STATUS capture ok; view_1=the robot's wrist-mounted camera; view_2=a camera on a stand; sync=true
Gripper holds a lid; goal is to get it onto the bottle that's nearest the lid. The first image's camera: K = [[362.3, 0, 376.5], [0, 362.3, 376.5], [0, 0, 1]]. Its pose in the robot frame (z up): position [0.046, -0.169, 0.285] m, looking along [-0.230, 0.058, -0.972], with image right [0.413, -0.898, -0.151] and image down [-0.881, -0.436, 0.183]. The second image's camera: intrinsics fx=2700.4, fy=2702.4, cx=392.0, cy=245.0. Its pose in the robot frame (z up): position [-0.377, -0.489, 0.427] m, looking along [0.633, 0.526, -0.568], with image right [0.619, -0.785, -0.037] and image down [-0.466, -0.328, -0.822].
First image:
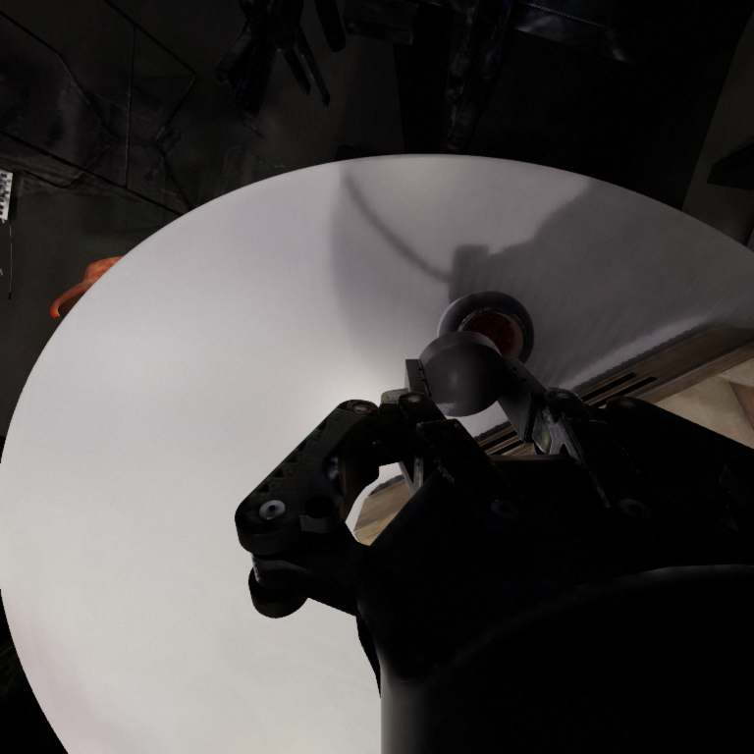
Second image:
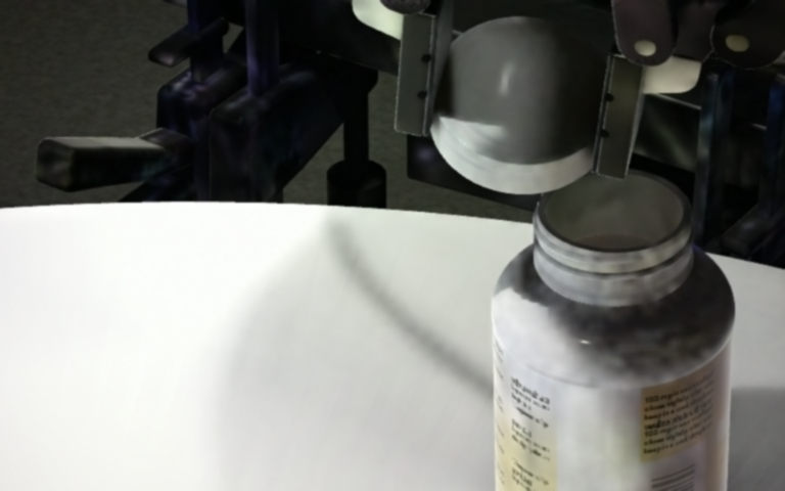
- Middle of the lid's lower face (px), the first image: (458, 369)
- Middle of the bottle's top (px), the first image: (492, 342)
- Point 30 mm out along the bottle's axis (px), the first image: (503, 348)
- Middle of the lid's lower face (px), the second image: (520, 118)
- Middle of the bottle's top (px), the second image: (614, 209)
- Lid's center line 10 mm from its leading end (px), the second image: (522, 91)
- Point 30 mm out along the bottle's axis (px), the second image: (615, 95)
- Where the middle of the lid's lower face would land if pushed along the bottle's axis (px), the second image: (521, 226)
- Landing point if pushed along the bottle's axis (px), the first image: (454, 361)
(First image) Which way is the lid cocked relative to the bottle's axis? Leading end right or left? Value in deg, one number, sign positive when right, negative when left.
-8.4
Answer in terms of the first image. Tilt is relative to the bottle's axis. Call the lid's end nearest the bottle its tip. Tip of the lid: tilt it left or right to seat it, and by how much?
Right by 8.4°
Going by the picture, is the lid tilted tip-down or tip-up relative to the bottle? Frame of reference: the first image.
tip-up
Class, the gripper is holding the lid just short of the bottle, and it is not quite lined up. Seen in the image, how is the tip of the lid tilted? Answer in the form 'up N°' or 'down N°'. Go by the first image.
up 21.6°
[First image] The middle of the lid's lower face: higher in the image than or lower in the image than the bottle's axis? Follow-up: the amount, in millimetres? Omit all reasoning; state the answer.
Lower, 10.4 mm
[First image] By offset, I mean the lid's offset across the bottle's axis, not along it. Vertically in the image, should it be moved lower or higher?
Higher
